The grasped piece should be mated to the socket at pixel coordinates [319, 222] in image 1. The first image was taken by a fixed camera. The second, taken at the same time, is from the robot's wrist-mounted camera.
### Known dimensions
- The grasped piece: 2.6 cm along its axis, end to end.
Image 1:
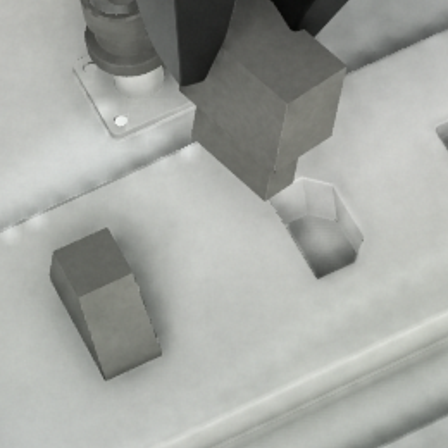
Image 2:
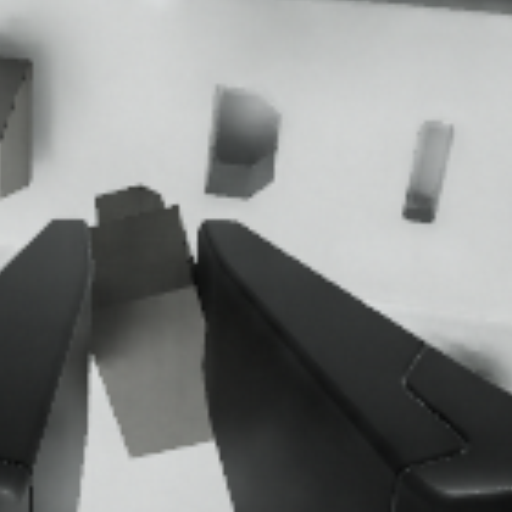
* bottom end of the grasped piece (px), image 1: (246, 156)
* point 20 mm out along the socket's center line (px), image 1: (309, 150)
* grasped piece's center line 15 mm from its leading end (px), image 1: (259, 91)
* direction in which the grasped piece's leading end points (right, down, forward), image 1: [-0.13, 0.66, 0.74]
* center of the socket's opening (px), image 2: (243, 145)
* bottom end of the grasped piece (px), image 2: (142, 241)
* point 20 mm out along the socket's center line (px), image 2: (231, 213)
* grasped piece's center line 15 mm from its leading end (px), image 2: (152, 313)
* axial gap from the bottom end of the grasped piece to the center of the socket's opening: 27.8 mm
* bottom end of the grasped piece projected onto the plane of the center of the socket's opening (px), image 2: (172, 143)
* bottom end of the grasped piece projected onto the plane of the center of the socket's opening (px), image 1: (263, 255)
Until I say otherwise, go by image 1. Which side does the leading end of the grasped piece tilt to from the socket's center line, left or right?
left
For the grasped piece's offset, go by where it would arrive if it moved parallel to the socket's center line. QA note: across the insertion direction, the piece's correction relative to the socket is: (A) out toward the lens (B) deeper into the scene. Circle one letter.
B
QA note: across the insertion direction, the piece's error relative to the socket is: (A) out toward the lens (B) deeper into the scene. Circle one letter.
A
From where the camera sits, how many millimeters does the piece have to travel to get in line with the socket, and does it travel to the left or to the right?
9.6 mm, to the right
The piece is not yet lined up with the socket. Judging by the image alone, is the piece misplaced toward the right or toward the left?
Toward the left
